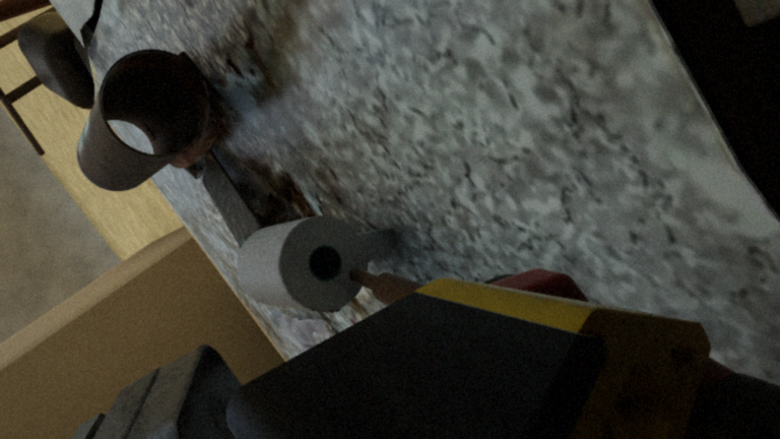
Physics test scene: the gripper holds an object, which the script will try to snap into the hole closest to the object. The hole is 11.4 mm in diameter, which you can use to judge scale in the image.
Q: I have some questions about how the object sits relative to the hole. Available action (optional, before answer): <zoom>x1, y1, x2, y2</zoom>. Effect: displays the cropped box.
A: <zoom>300, 220, 410, 330</zoom>
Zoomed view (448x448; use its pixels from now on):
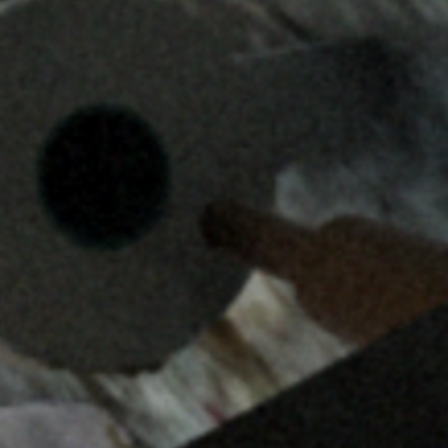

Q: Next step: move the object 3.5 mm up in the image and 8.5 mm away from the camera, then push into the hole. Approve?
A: Not yet. That move goes the wrong way. Swing the object's tail end 8.7 deg up in the image and 3.2 deg away from the camera, pivoting on its leading end. Move the object 3.5 mm up in the image and 8.5 mm towards the camera. Then slide it straight in.

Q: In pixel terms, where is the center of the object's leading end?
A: [197, 214]

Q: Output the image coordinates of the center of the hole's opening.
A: [104, 177]

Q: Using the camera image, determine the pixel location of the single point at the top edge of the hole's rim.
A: [102, 111]

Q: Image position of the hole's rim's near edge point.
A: [42, 178]

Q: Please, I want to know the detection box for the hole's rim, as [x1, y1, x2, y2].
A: [42, 111, 164, 242]

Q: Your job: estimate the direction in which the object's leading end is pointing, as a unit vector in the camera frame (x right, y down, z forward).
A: [-0.43, -0.07, 0.90]

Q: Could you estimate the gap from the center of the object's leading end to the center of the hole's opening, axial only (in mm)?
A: 0.7 mm

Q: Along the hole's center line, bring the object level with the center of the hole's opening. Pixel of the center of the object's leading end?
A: [194, 214]

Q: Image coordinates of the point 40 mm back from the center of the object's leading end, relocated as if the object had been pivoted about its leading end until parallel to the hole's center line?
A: [421, 211]
